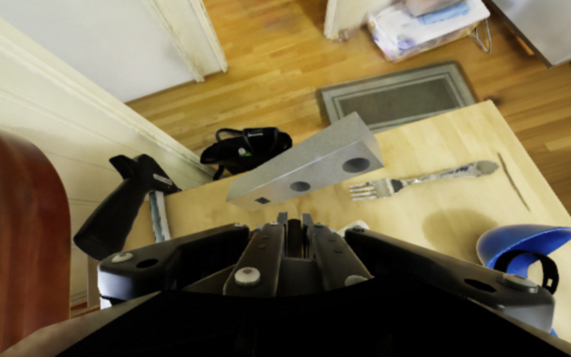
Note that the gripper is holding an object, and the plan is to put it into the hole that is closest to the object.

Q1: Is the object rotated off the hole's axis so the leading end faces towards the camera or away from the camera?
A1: Away
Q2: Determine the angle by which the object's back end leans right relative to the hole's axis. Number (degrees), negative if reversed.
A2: +1
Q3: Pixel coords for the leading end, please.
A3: (294, 222)
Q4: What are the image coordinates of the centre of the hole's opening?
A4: (300, 186)
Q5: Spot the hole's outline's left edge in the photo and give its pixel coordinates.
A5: (289, 186)
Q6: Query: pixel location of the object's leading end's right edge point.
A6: (303, 222)
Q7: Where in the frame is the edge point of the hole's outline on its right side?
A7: (310, 187)
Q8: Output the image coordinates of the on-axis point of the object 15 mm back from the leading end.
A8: (294, 240)
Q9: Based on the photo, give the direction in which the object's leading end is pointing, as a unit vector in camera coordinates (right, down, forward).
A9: [0.08, -0.73, 0.68]
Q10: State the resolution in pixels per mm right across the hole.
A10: 1.1
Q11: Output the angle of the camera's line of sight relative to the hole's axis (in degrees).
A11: 61
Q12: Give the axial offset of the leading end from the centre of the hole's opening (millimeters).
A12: 31.6
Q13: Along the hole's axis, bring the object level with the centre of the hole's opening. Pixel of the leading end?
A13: (295, 188)
